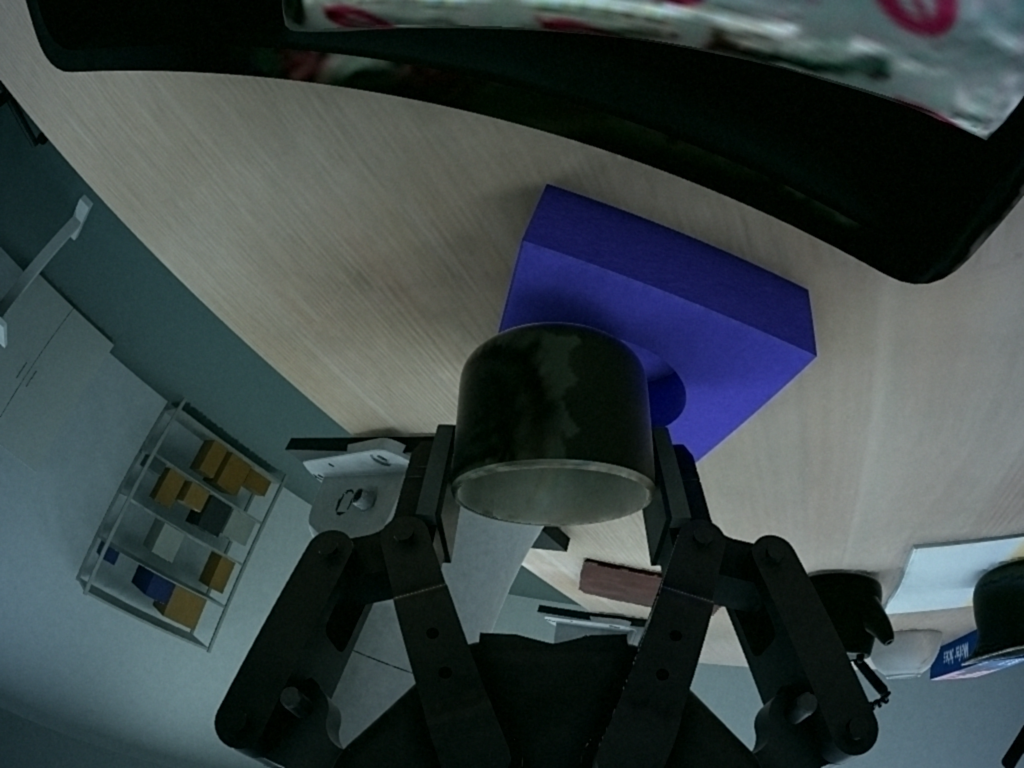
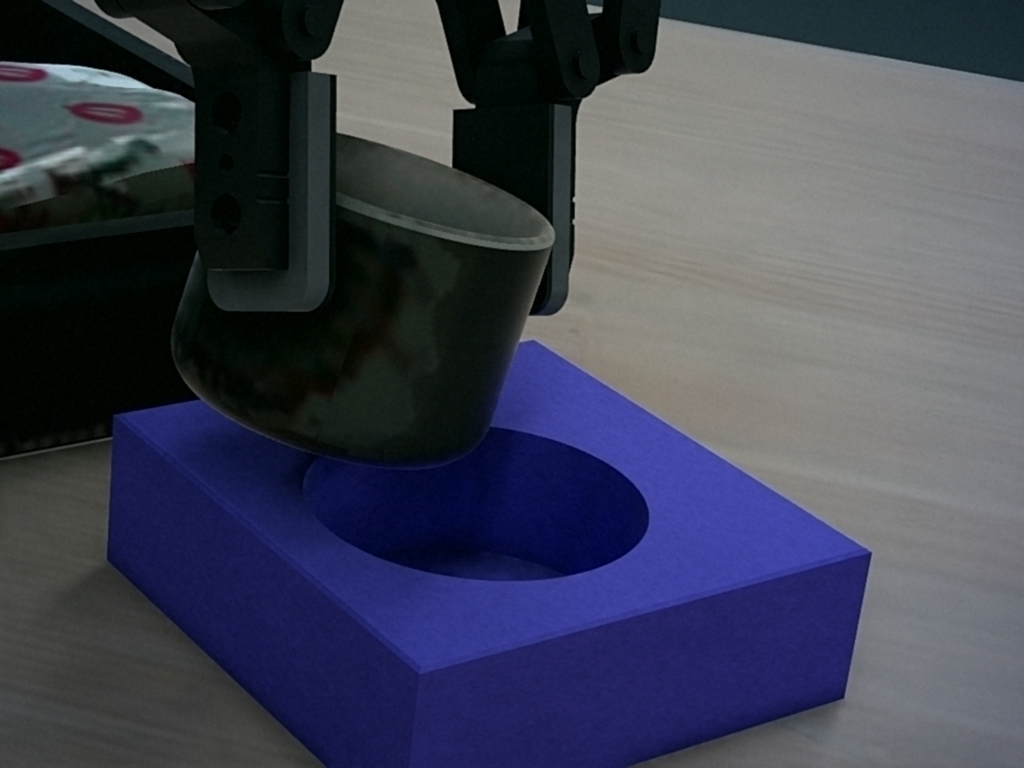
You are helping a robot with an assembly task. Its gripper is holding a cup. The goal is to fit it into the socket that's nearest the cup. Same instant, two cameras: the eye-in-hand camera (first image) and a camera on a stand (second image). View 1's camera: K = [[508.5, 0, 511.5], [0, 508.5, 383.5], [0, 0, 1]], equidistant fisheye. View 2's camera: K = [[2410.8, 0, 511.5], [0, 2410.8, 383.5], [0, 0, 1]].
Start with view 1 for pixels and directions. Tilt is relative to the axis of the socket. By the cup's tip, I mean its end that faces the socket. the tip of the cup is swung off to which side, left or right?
left

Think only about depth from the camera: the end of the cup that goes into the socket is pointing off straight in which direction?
Toward the camera

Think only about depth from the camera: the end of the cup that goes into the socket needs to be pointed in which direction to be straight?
Away from the camera

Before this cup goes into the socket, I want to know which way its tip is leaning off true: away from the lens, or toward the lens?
Toward the lens

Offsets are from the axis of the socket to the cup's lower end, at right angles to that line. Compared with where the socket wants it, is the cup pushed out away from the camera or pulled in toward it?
Pulled in

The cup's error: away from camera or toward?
Toward the camera.

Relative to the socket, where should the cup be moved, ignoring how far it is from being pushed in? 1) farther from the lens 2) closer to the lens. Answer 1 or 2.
1

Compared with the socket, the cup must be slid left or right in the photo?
Right
